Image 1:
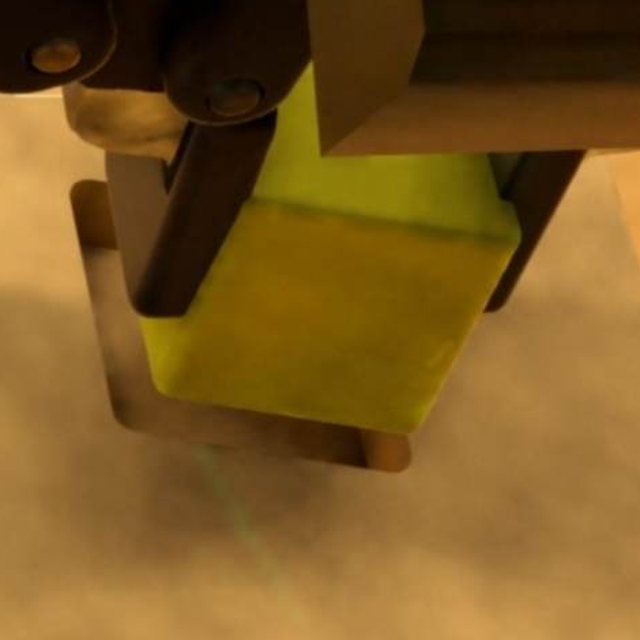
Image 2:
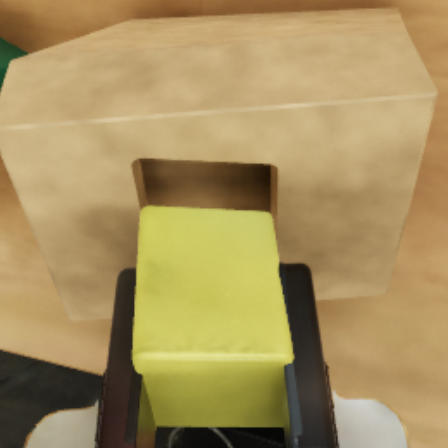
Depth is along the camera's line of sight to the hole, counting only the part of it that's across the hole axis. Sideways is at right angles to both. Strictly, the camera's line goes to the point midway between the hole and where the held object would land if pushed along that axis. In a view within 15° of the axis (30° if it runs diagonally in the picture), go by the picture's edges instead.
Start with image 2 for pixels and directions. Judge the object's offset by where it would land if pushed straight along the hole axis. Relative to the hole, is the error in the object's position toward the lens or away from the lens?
Away from the lens

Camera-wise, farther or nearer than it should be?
Farther
